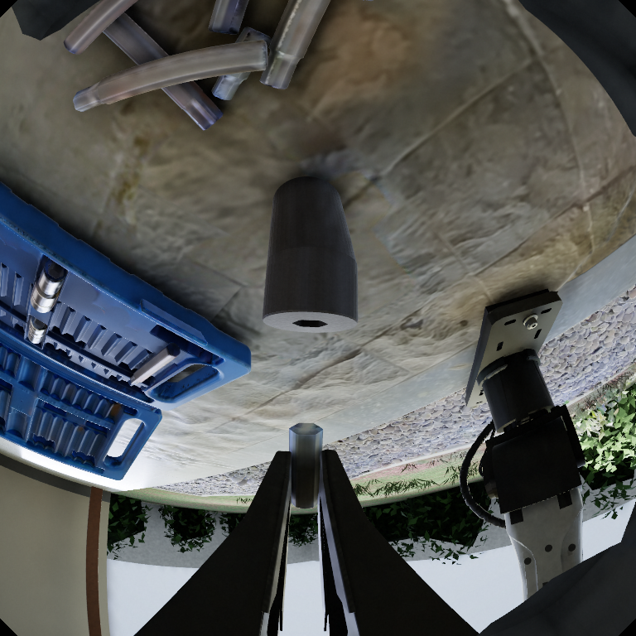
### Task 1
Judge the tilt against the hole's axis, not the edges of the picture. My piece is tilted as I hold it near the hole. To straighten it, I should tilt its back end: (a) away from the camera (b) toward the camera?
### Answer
b
